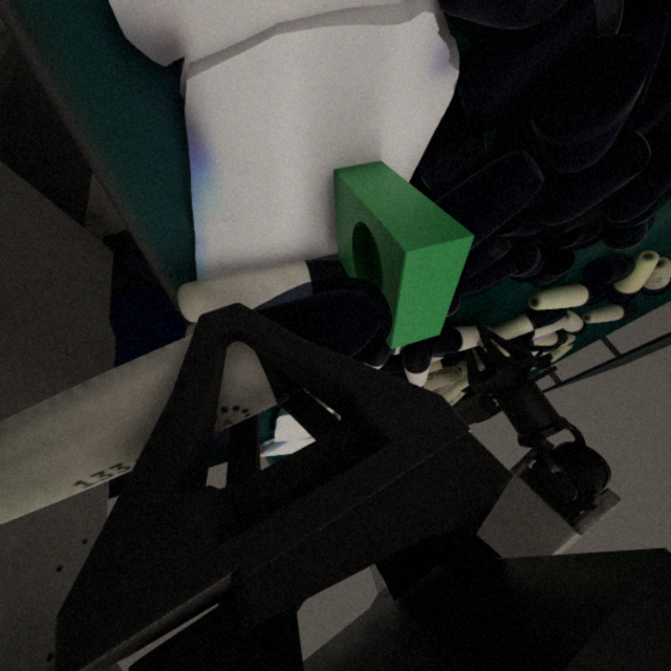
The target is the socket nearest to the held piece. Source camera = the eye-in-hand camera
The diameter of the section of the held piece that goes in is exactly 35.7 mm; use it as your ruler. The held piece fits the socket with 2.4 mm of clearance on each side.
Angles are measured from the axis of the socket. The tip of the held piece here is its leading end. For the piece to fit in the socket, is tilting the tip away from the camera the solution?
No
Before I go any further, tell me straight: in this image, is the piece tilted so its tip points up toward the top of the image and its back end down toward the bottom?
Yes
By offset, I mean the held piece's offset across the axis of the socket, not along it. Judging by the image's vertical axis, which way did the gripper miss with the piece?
Down
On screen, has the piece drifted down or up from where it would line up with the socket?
Down
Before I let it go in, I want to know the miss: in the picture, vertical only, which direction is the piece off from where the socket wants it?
Down
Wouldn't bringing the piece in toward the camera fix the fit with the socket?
No
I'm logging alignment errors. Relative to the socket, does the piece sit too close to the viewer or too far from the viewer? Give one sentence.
It sits too close to the viewer.
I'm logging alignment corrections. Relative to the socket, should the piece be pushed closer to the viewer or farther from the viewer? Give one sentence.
It should be pushed farther from the viewer.
